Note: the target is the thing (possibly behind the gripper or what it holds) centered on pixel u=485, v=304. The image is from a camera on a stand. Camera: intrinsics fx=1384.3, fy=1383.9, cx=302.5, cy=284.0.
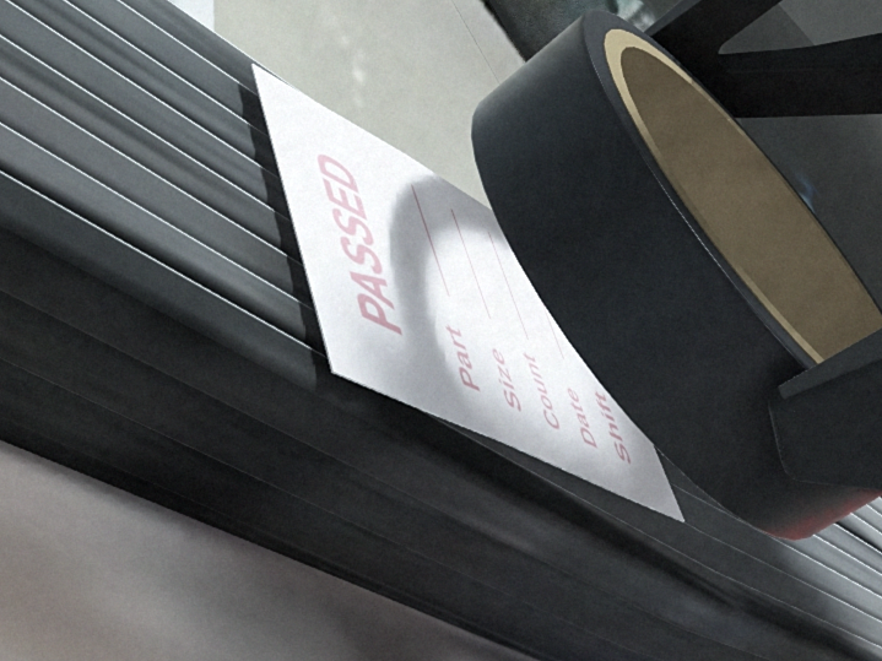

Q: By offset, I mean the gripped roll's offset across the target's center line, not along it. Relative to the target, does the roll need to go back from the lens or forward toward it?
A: Forward toward the lens, 11 mm.
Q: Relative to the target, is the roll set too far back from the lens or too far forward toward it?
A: Too far back from the lens, 11 mm.
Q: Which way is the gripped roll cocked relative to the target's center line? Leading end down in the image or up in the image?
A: Down
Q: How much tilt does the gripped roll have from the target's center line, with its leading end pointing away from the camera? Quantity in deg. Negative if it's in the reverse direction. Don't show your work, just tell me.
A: -1
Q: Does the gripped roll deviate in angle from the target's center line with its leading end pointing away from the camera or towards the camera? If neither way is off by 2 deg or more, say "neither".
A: neither
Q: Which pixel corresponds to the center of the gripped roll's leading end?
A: (649, 306)
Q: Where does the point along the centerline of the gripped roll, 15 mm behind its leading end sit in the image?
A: (727, 250)
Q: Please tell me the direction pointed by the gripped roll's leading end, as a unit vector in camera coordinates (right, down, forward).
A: [-0.69, 0.57, 0.45]
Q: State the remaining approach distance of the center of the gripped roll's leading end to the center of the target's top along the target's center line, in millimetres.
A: 19 mm
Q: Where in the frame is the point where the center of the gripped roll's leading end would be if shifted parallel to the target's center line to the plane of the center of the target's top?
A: (554, 364)
